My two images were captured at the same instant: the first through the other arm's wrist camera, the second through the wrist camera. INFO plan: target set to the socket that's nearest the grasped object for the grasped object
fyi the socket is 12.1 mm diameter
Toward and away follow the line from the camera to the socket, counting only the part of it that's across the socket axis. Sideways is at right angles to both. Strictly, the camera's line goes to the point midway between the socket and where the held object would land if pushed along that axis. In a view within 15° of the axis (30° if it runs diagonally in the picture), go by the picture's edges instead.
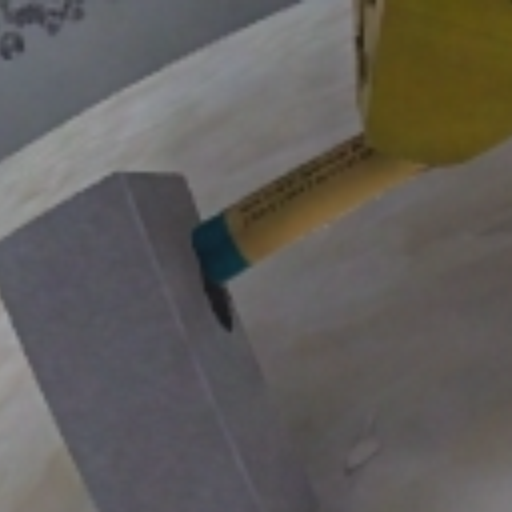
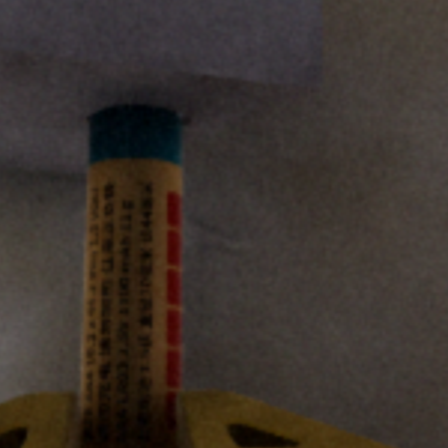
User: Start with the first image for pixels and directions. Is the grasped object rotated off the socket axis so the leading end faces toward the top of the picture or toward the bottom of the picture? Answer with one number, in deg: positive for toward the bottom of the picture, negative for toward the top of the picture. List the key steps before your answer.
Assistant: Leading end at (203, 259)
20 mm back along its center line: (323, 189)
If it were straight, that would be at (328, 199)
The difference has a component of 11.2 px toward the top of the picture
At about 6.44 px/mm, that's 11.2 / 6.44 = 1.7 mm
Its tail end leans asin(1.7 / 20) = 5° that way, so its leading end points toward the bottom of the picture
=> 5

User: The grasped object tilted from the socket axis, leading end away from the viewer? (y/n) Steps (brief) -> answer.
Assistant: If it were straight, the grasped object would be seen about 78° from end-on
It's seen about 76° from end-on
Its tail end leans 78 - 76 = 2° toward the viewer, so its leading end points away from the viewer
=> Yes

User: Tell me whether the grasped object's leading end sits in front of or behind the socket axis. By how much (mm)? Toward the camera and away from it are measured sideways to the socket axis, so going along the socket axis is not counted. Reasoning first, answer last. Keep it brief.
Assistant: The first image: leading end at (203, 259), socket at (216, 297)
The second image: leading end at (136, 114), socket at (139, 120)
Let g be the gap along the axis, d the offset away from the first image's camera, and s the offset downward in the first image
s ≈ -6.2 mm
In the first image it looks 0.3 mm out along the axis: 0.98 g + 0.21 d = 0.3
In the second image it looks -0.3 mm across the axis (right is positive): 0.94 d - 0.35 s = -0.3
Solving: g = 0.9 mm, d = -2.6 mm
=> In front, 2.6 mm
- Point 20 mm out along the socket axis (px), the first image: (338, 238)
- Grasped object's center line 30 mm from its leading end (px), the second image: (131, 404)
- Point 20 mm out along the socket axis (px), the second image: (136, 296)
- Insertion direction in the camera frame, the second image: [0.02, -0.98, 0.22]
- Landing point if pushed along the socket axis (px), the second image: (136, 106)
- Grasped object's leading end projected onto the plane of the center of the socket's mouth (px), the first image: (198, 262)
